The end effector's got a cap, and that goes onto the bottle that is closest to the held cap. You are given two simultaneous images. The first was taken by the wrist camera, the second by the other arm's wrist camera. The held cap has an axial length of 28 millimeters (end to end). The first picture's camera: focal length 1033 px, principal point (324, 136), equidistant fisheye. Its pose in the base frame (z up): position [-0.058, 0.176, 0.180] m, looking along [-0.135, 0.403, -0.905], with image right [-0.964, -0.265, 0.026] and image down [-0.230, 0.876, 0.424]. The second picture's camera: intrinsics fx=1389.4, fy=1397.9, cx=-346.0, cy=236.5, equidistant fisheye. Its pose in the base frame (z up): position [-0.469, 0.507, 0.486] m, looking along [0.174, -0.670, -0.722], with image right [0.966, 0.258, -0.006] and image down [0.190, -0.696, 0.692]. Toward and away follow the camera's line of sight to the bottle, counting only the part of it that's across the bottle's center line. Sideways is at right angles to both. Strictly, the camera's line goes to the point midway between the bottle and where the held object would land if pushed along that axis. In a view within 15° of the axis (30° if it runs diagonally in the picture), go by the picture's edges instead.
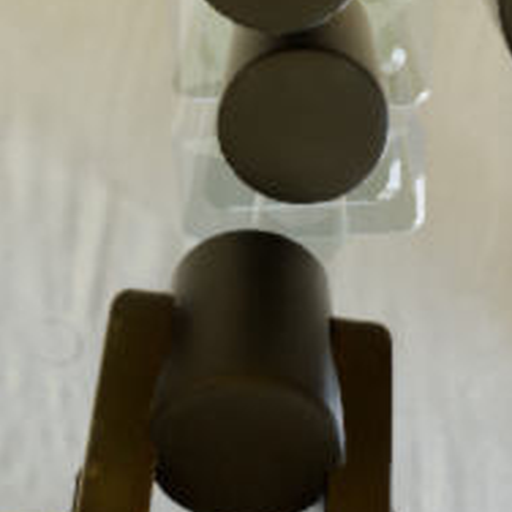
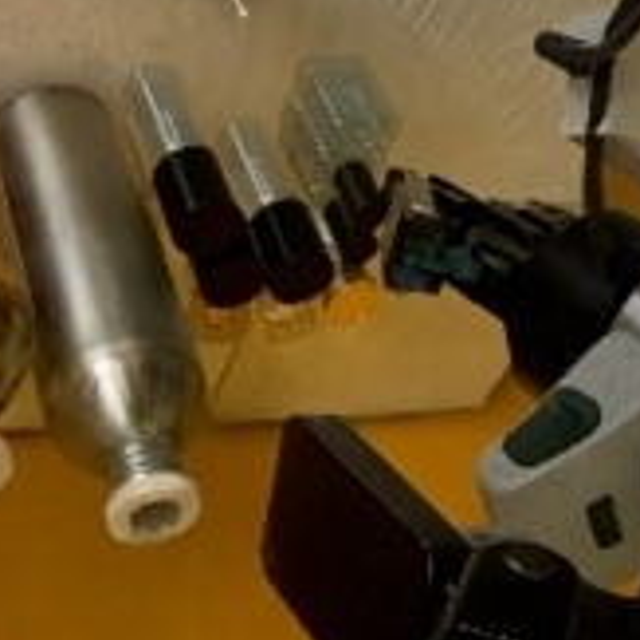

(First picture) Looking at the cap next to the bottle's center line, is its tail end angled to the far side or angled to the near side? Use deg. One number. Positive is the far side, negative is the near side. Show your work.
If it were straight, the cap would be seen about 34° from end-on
It's seen about 33° from end-on
Its tail end leans 34 - 33 = 1° to the near side, so its leading end points to the far side
=> -1
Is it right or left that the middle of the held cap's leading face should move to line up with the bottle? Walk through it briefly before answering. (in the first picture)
Leading end at (250, 301), bottle at (300, 229)
Gap along the axis ≈ 18.4 mm
Pushed straight on, it lands at (255, 222)
Its miss has a component of 45.2 px left
Scale that way ≈ 7.57 px/mm
Offset = 45.2 / 7.57 = 6.0 mm
=> right
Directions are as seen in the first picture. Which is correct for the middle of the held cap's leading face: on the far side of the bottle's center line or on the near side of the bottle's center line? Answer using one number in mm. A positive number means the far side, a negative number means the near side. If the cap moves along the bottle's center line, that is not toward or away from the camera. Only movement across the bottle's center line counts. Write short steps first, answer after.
The first picture: leading end at (250, 301), bottle at (300, 229)
The second picture: leading end at (400, 186), bottle at (374, 156)
Let g be the gap along the axis, d the offset away from the first picture's camera, and s the offset to the right in the first picture
s ≈ -6.0 mm
In the first picture it looks 8.3 mm out along the axis: 0.5 g + 0.86 d + 0.04 s = 8.3
In the second picture it looks 16.9 mm out along the axis: 0.74 g - 0.49 d - 0.46 s = 16.9
Solving: g = 18.5 mm, d = -0.9 mm
=> -0.9
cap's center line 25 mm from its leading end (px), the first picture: (244, 442)
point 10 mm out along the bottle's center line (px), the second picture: (382, 171)
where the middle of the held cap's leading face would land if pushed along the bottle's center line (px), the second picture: (385, 158)
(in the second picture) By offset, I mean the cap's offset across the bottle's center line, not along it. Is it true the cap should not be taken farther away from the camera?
Yes
